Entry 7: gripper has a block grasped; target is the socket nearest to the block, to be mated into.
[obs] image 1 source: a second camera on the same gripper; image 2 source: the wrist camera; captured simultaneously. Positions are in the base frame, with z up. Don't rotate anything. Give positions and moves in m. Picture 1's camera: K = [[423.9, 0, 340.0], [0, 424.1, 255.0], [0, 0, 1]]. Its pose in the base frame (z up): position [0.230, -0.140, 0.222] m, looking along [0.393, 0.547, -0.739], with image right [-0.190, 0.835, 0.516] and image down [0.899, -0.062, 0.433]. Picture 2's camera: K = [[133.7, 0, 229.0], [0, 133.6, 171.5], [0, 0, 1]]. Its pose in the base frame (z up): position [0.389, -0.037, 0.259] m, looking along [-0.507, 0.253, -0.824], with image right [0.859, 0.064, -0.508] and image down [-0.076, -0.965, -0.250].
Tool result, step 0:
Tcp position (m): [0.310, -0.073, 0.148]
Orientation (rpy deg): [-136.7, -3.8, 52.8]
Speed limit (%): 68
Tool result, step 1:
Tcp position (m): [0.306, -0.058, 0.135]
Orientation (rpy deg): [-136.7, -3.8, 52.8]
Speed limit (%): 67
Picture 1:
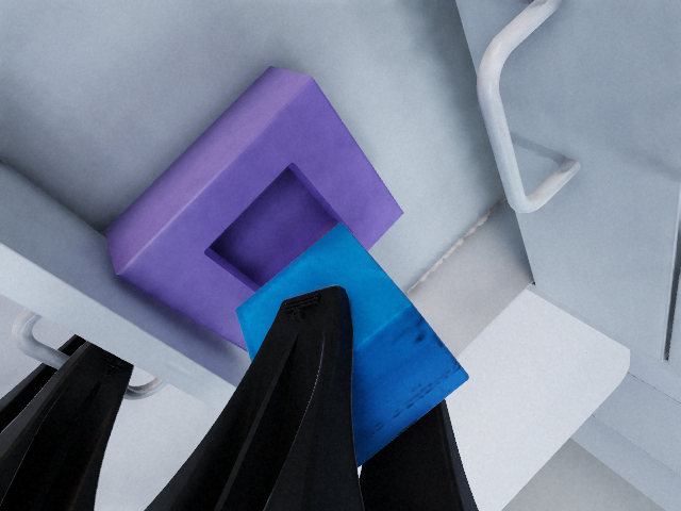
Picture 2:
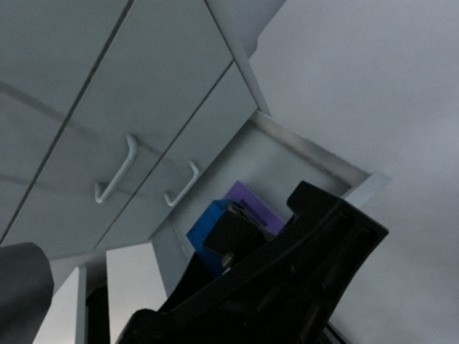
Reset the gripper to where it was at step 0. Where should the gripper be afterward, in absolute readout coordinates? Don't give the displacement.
[0.310, -0.073, 0.148]

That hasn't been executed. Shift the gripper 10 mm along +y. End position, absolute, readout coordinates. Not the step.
[0.306, -0.048, 0.135]
